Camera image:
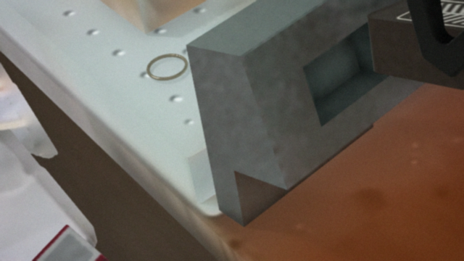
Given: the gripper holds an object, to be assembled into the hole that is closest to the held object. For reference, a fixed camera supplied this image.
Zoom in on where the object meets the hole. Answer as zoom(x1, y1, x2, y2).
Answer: zoom(234, 0, 464, 230)
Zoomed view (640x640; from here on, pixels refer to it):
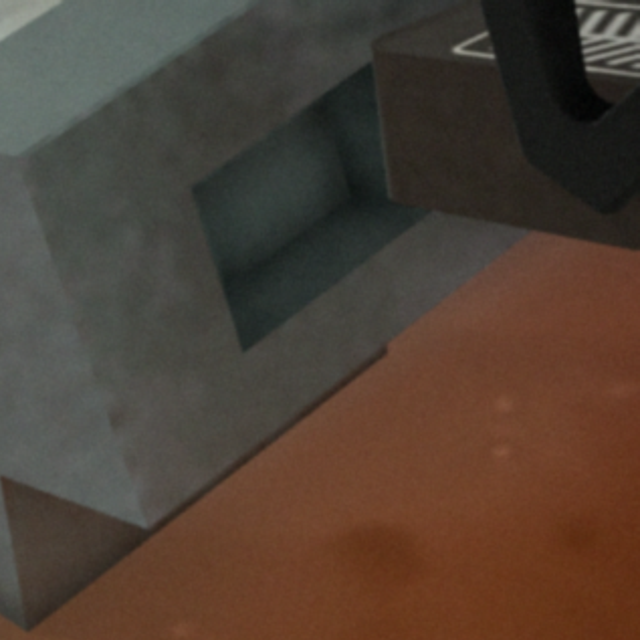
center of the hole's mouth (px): (315, 200)
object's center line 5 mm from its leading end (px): (473, 90)
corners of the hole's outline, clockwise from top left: (189, 187), (387, 49), (431, 212), (243, 353)
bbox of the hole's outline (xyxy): [189, 49, 431, 353]
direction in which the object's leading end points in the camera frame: [-0.62, -0.18, 0.76]
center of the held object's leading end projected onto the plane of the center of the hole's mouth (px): (436, 85)
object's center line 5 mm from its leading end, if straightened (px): (472, 90)
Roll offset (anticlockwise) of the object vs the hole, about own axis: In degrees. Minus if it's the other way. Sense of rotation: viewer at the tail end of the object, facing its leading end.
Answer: -11
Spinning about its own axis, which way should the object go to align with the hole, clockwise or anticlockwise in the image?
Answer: It should go anticlockwise.
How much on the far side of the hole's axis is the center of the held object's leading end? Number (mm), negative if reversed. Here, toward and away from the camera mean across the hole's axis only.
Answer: 19.7
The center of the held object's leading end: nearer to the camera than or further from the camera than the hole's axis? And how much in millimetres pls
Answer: further, 19.7 mm
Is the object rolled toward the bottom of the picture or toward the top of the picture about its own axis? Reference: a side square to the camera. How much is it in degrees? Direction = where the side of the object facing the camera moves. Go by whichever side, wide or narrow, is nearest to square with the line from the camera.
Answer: down, 22 deg
